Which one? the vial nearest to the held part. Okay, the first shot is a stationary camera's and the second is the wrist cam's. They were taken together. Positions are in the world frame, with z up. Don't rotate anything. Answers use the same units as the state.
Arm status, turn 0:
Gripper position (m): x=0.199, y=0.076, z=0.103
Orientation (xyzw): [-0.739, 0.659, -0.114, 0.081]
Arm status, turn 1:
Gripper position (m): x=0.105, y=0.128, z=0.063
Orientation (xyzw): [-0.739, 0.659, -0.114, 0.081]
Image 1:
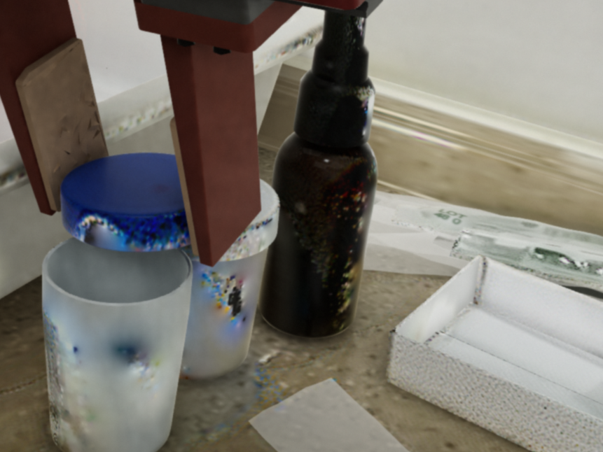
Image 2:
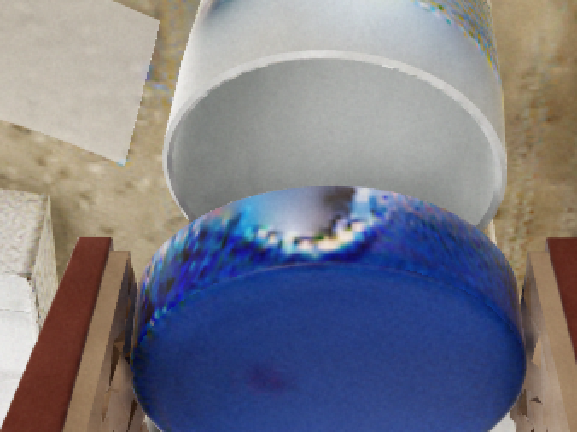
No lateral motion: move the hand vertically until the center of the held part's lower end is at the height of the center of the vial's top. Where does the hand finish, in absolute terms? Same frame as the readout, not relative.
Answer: x=0.105, y=0.128, z=0.053

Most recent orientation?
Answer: [-0.739, 0.659, -0.114, 0.081]
